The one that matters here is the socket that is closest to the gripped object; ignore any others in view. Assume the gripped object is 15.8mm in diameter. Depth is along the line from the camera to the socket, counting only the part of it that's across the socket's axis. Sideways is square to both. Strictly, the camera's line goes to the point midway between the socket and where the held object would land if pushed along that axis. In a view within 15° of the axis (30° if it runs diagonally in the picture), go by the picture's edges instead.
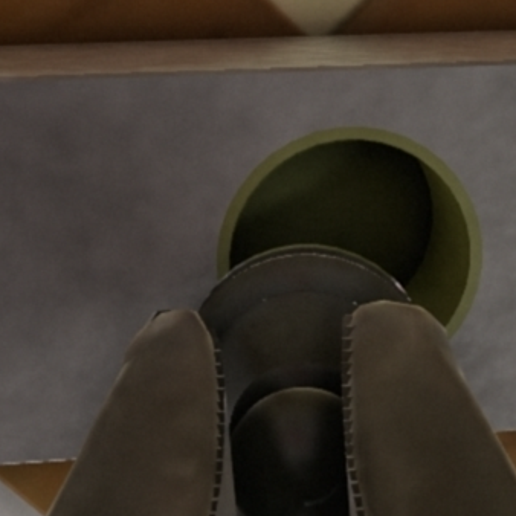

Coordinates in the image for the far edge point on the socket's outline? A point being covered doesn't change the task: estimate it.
x=406, y=361

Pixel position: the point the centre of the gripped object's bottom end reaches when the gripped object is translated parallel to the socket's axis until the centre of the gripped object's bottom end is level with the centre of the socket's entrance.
x=283, y=305

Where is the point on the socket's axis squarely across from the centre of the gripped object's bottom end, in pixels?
x=383, y=309

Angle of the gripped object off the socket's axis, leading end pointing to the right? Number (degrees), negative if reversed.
+8

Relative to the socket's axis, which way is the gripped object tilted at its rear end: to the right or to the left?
left

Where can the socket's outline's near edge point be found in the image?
x=293, y=154

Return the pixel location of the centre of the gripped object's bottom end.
x=308, y=359

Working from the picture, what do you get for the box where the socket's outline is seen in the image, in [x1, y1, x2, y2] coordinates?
[229, 139, 470, 376]

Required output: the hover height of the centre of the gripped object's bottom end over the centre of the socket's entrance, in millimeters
14.1 mm

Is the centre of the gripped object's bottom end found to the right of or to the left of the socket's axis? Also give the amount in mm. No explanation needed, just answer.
left, 5.9 mm

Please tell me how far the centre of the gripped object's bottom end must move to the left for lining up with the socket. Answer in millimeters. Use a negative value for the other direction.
-5.9

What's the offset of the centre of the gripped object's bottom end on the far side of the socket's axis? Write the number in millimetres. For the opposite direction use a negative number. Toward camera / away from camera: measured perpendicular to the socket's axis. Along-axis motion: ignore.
+0.6

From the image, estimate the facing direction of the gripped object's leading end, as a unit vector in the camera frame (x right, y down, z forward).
[-0.03, -0.27, 0.96]

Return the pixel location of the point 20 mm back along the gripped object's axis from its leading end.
x=302, y=466

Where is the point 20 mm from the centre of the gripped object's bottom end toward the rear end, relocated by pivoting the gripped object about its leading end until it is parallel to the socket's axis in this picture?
x=354, y=460

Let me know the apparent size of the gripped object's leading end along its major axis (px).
243 px

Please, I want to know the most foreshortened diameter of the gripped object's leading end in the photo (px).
230 px

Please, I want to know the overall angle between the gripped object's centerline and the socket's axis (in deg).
8°
